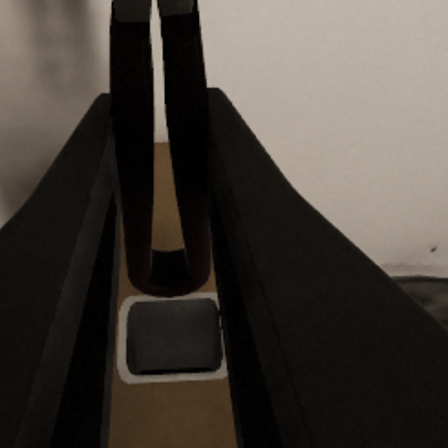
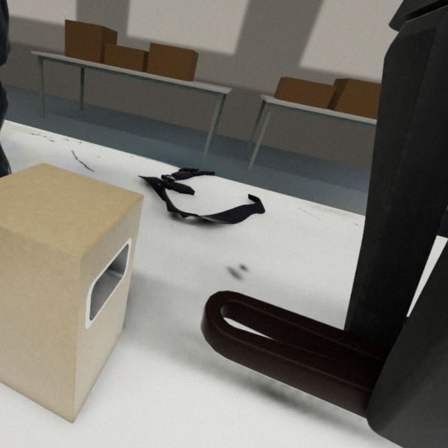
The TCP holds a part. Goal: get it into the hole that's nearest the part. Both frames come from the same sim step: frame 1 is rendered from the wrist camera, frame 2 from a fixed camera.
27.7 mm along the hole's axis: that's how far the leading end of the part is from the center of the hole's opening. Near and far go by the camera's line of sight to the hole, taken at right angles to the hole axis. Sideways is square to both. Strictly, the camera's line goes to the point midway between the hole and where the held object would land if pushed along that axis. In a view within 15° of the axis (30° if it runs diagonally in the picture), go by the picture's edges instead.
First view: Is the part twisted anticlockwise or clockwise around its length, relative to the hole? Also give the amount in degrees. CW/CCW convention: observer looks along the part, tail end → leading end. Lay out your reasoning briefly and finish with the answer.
Across its leading end, its midline runs from (148,280) to (191,278)
Matched to the hole, that would run from (148,280) to (191,278)
So it's rolled about 0°
So: 0 degrees

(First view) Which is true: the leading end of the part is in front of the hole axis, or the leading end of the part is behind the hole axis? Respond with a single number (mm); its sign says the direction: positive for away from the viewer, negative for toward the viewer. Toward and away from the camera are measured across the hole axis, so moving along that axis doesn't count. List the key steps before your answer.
The first view: leading end at (170,279), hole at (173,335)
The second view: leading end at (202,311), hole at (111,279)
Let g be the gap along the axis, d the offset away from the first view's camera, and s the offset to the right in the first view
s ≈ -0.2 mm
In the first view it looks 9.0 mm out along the axis: 0.39 g + 0.92 d = 9.0
In the second view it looks 26.1 mm out along the axis: 0.96 g + 0.22 d - 0.19 s = 26.1
Solving: g = 27.6 mm, d = -1.9 mm
So: -1.9

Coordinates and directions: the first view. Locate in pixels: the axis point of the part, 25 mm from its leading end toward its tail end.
(165,208)

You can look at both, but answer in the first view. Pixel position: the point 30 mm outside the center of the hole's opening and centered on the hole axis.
(170,263)

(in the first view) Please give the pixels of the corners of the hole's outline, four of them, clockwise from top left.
(127,302), (217,297), (224,371), (125,376)

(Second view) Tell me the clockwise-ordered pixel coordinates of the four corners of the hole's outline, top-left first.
(129,240), (124,274), (88,325), (91,286)

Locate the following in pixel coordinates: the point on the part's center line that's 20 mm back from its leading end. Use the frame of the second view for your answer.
(279,341)

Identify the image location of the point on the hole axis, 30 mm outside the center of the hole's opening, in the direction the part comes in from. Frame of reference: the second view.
(209,320)

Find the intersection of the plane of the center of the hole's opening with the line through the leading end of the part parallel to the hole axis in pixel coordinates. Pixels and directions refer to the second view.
(111,274)

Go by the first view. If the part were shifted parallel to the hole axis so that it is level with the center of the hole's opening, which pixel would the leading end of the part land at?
(173,345)
